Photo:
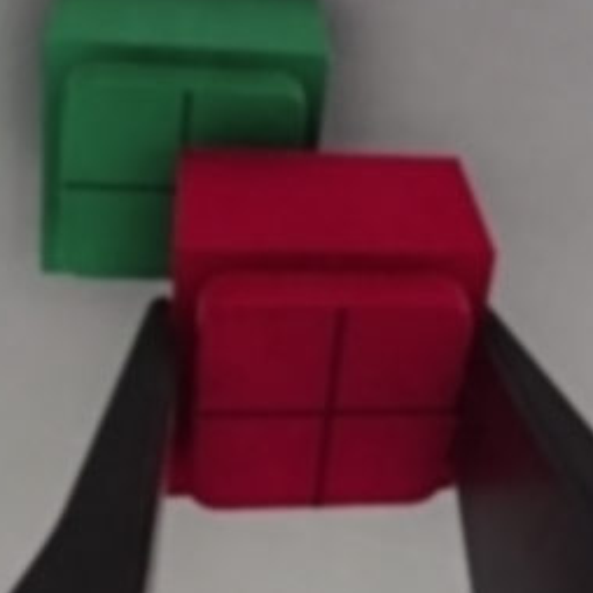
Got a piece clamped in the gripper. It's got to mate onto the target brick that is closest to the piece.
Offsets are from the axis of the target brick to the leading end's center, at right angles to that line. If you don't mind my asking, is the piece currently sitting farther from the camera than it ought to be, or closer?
farther
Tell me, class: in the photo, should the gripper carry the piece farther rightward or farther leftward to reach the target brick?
It should carry it farther leftward.
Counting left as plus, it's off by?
-14 mm
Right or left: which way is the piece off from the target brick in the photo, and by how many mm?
Right, 14 mm
